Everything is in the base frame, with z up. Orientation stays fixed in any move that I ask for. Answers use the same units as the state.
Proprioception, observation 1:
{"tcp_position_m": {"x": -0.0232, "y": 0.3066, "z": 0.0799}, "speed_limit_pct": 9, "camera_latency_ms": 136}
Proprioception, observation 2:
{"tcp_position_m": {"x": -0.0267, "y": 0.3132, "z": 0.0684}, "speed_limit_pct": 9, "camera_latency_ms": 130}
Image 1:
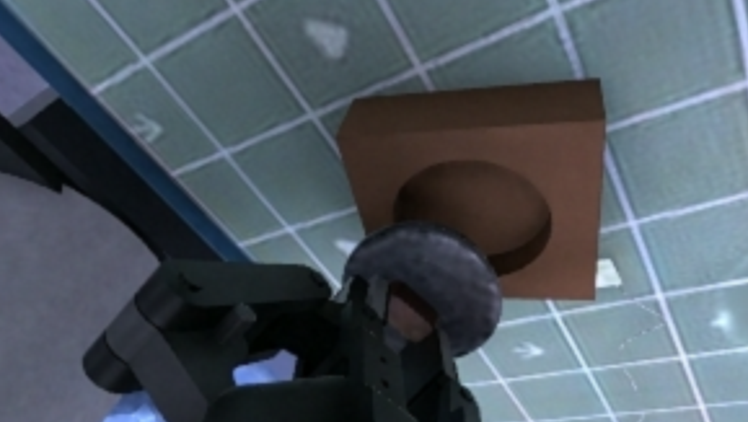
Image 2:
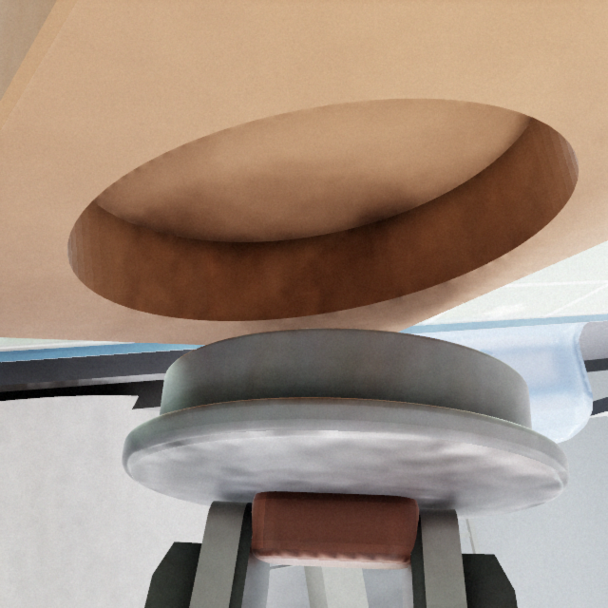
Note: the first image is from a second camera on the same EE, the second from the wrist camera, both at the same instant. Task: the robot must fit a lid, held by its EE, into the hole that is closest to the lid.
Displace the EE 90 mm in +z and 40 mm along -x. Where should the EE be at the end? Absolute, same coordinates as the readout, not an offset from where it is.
{"x": -0.0667, "y": 0.3132, "z": 0.1584}
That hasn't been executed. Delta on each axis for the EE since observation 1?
{"x": -0.0035, "y": 0.0066, "z": -0.0115}
